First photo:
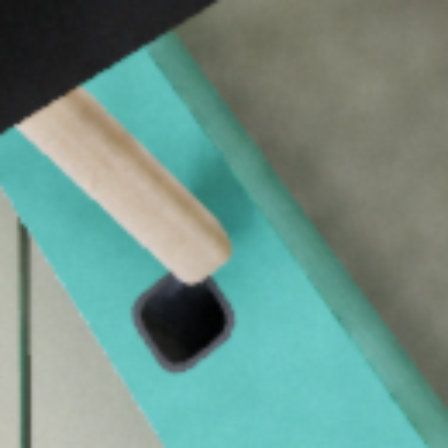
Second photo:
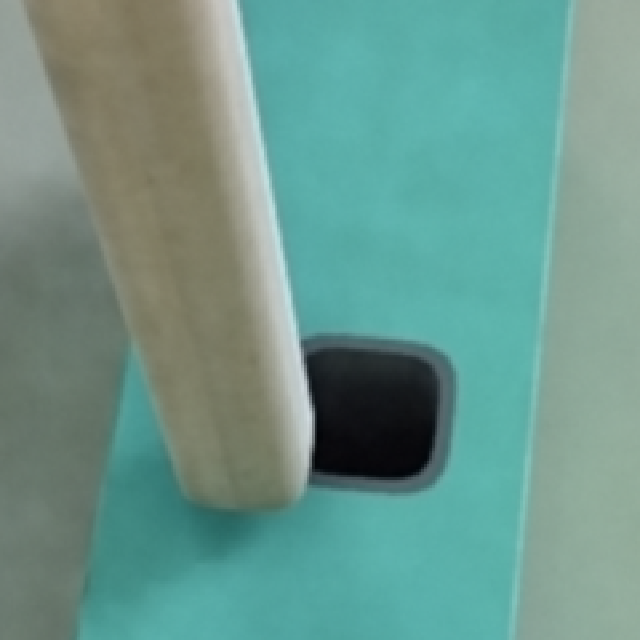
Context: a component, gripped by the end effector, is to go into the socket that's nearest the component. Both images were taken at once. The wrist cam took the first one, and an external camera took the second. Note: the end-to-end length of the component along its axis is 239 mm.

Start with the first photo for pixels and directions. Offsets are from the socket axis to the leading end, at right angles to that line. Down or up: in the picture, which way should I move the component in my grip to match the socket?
down

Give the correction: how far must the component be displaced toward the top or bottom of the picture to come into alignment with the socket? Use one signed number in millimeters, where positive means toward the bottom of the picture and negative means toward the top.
+8.0 mm

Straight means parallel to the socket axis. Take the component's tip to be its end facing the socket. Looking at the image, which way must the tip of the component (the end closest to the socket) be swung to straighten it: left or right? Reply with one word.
left

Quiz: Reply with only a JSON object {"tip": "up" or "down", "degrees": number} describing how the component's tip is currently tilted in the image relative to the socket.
{"tip": "down", "degrees": 9}

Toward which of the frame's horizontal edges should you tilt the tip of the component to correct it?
Toward the top edge

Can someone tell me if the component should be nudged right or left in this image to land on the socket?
It should be nudged left.

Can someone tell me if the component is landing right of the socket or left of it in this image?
It's landing right of it.

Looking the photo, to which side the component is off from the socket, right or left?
Right
